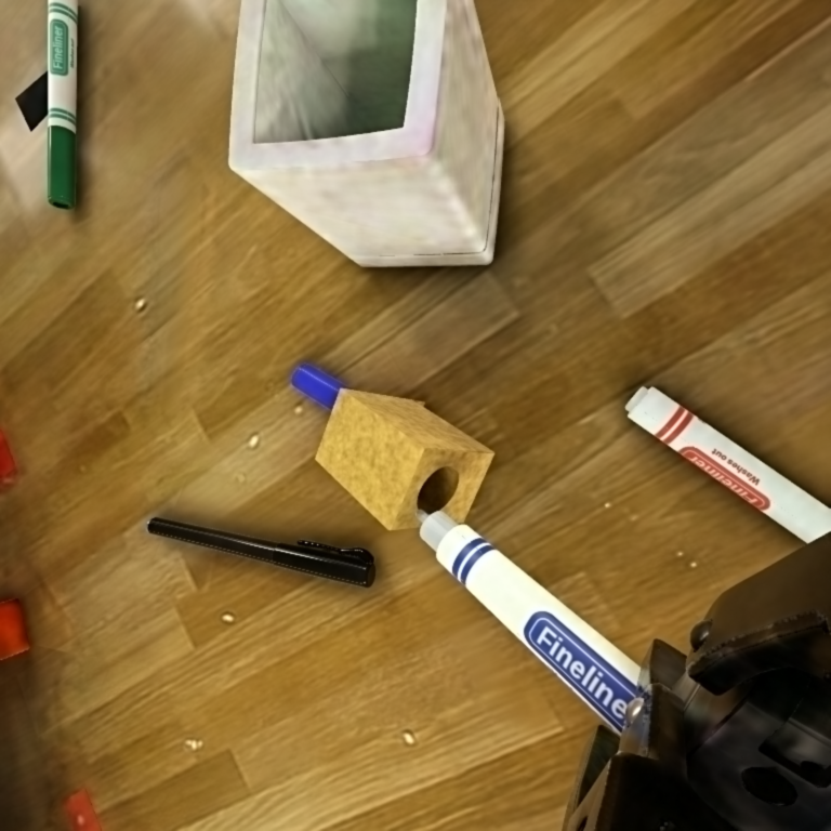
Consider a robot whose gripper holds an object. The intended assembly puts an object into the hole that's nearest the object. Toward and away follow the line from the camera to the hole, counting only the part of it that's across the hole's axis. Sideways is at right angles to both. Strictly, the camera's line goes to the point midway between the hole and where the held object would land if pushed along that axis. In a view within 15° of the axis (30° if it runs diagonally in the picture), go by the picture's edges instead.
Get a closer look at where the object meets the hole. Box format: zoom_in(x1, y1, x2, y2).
zoom_in(350, 410, 620, 680)
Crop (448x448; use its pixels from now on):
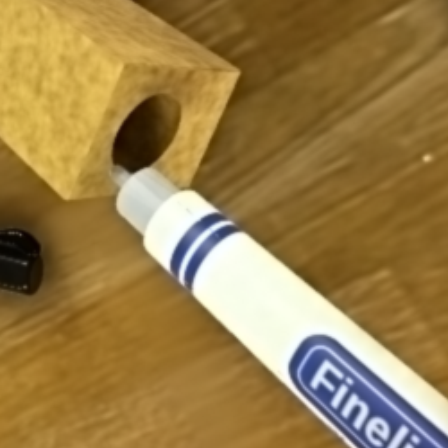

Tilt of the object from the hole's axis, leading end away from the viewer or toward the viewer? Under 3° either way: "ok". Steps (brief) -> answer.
Leading end at (112, 168)
50 mm back along its center line: (306, 342)
If it were straight, that would be at (309, 339)
The difference has a component of 1.1 px toward the viewer
At about 1.99 px/mm, that's 1.1 / 1.99 = 0.6 mm
Its back end leans asin(0.6 / 50) = 1° that way, so its leading end points away from the viewer
=> ok

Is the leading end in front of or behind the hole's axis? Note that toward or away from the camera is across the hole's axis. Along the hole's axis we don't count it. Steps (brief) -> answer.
Leading end at (112, 168), hole at (147, 133)
Gap along the axis ≈ 1.5 mm
Pushed straight in, it lands at (107, 164)
Its miss has a component of 11.9 px toward the viewer
Scale that way ≈ 2.73 px/mm
Offset = 11.9 / 2.73 = 4.4 mm
=> In front
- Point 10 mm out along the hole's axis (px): (180, 160)
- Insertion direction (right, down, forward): [-0.63, -0.42, 0.65]
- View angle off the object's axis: 56°
